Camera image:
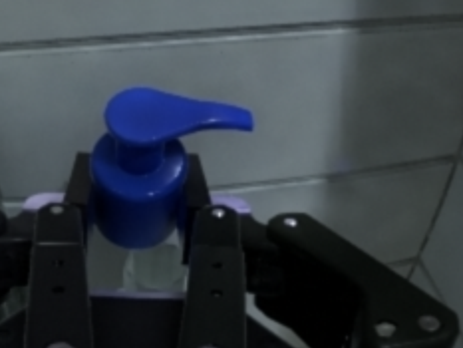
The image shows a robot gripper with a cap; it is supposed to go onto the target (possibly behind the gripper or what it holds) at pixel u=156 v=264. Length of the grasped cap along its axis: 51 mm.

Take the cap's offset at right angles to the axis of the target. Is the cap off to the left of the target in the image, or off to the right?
It's off to the left.
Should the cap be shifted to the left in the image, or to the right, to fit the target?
It should be shifted to the right.
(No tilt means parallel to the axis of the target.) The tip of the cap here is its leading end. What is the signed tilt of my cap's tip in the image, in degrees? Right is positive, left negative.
-2°
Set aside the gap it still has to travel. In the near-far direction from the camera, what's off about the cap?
It's too far from the camera.
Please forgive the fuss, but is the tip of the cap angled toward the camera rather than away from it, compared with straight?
No
